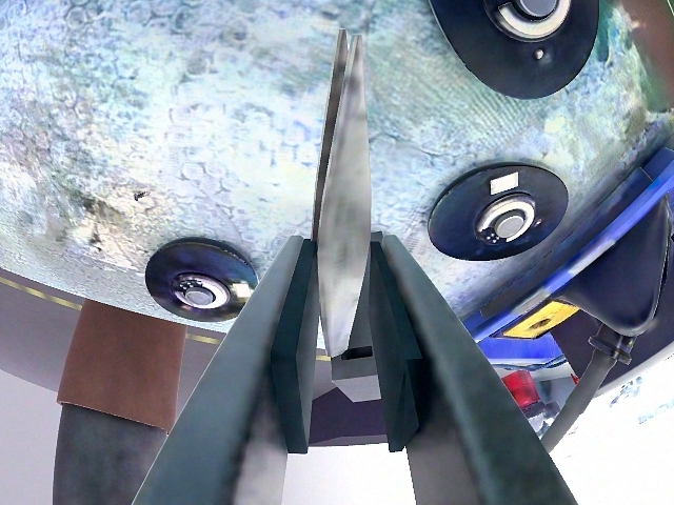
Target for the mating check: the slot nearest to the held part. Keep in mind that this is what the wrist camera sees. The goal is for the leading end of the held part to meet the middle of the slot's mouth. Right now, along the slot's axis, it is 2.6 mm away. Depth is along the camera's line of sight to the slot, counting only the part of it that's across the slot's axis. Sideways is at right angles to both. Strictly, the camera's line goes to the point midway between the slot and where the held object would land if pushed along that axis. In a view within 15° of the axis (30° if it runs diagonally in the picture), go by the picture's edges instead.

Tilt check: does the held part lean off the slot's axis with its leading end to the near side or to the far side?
Far side
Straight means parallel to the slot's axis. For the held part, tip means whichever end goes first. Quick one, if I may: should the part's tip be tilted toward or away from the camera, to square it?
Toward
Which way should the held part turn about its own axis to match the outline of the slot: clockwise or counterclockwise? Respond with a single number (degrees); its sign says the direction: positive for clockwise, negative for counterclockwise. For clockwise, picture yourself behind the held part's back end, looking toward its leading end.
20.1
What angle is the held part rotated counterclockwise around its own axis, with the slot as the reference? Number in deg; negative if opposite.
20.1
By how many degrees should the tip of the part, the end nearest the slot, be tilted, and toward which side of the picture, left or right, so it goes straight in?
12.5° to the right
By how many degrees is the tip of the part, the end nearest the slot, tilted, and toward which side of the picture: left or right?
12.5° to the left
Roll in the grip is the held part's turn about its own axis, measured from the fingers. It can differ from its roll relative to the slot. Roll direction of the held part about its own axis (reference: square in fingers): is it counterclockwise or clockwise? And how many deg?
22.9° counterclockwise
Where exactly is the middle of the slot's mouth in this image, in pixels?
[356, 353]
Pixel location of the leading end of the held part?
[336, 353]
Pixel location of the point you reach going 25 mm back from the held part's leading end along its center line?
[337, 330]
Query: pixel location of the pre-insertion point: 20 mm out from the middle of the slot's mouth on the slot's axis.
[347, 335]
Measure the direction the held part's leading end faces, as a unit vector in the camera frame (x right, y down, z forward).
[-0.02, 0.62, 0.78]
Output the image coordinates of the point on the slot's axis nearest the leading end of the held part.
[355, 351]
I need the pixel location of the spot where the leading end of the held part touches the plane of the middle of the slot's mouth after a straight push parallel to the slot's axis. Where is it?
[338, 354]
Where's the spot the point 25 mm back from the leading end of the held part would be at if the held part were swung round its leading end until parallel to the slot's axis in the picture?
[320, 330]
